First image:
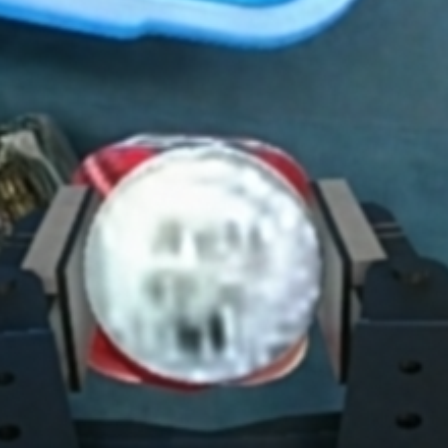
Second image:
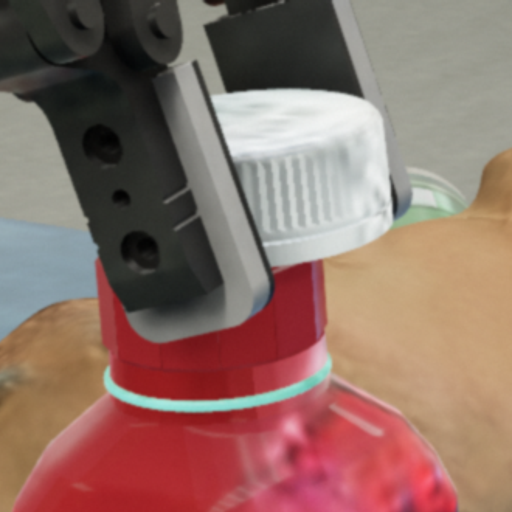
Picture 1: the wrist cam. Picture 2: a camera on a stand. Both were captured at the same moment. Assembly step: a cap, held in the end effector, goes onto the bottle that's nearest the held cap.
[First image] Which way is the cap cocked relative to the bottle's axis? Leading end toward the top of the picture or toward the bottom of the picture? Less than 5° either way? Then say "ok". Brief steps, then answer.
Leading end at [205, 254]
10 mm back along its center line: [204, 265]
If it were straight, that would be at [204, 264]
The difference has a component of 1.2 px toward the bottom of the picture
At about 5.72 px/mm, that's 1.2 / 5.72 = 0.2 mm
Its back end leans asin(0.2 / 10) = 1° that way, so its leading end points toward the top of the picture
Answer: ok
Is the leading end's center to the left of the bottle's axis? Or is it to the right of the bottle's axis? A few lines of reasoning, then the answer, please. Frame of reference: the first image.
Leading end at [205, 254], bottle at [183, 308]
Gap along the axis ≈ 5.6 mm
Pushed straight on, it lands at [205, 249]
Its miss has a component of 22.3 px to the right
Scale that way ≈ 5.36 px/mm
Offset = 22.3 / 5.36 = 4.2 mm
Answer: Right
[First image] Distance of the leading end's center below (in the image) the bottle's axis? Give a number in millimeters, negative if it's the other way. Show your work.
Leading end at [205, 254], bottle at [183, 308]
Gap along the axis ≈ 5.6 mm
Pushed straight on, it lands at [205, 249]
Its miss has a component of 59.6 px toward the top of the picture
Scale that way ≈ 5.1 px/mm
Offset = 59.6 / 5.1 = 11.7 mm
Answer: -11.7
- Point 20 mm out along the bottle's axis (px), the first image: [179, 336]
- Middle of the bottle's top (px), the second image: [208, 251]
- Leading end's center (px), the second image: [258, 230]
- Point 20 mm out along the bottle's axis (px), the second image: [198, 123]
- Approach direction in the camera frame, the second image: [0.08, 0.95, 0.31]
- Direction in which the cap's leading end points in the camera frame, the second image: [0.10, 0.95, 0.30]
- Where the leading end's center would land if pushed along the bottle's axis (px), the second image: [261, 265]
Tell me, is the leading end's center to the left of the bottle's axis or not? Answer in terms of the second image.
No
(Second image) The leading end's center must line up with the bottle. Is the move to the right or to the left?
Left
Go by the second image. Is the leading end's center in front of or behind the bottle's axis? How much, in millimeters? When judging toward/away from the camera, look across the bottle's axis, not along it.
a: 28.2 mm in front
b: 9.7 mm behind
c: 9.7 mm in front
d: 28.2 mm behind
c
